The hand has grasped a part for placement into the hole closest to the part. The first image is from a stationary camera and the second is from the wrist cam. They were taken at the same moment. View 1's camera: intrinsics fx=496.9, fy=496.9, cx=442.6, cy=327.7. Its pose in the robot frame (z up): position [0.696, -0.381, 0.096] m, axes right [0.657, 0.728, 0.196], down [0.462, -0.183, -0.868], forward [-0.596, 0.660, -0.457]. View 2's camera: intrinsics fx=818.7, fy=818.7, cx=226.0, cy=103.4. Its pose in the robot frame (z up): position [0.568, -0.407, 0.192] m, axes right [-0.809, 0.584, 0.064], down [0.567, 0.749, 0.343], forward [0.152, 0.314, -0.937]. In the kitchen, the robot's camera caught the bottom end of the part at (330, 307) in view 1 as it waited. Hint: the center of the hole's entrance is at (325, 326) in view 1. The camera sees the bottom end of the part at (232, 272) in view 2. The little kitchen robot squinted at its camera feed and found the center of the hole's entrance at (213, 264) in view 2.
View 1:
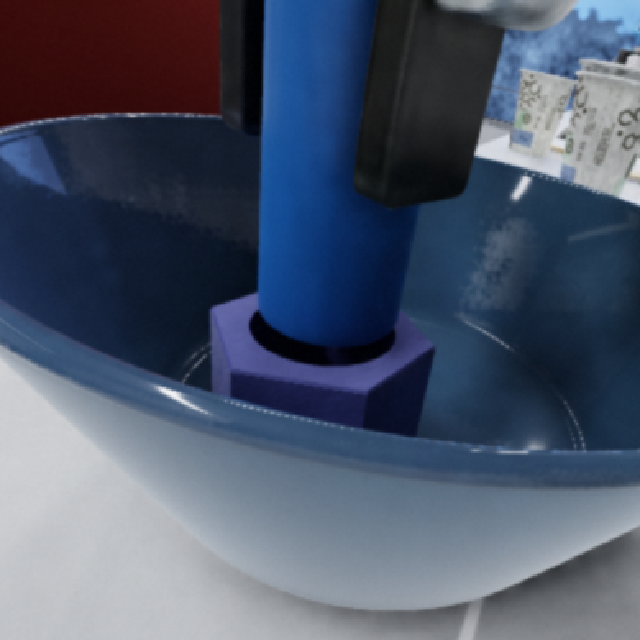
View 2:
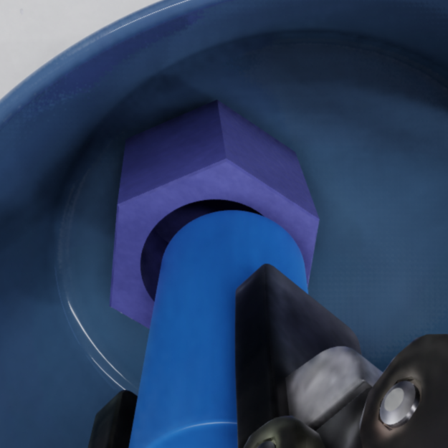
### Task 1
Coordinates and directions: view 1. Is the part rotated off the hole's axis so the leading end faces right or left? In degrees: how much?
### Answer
left, 0.4 degrees
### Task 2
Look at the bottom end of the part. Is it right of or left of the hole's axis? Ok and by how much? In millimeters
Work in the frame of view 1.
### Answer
right, 0.7 mm
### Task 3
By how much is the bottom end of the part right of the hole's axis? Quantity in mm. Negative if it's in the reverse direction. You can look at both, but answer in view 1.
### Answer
+0.7
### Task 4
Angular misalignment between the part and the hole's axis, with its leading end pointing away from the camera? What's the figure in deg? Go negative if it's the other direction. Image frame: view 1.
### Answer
+4.9
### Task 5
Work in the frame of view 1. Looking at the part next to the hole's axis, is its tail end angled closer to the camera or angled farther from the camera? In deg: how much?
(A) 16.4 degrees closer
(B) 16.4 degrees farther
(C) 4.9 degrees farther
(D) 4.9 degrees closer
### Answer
D
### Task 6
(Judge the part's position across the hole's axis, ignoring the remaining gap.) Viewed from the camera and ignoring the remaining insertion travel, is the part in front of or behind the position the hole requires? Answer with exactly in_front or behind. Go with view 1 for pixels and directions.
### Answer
behind
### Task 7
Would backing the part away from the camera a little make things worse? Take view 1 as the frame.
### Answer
Yes
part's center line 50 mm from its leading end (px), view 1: (359, 53)
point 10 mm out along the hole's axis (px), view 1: (329, 284)
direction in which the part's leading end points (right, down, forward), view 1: [-0.21, 0.82, 0.53]
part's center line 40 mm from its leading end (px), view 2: (229, 408)
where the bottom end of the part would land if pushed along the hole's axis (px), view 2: (231, 266)
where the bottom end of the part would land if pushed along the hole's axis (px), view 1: (329, 318)
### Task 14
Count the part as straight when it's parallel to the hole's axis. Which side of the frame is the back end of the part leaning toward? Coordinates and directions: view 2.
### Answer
Left
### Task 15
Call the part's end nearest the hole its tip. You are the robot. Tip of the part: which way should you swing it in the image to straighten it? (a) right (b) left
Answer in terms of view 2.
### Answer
b
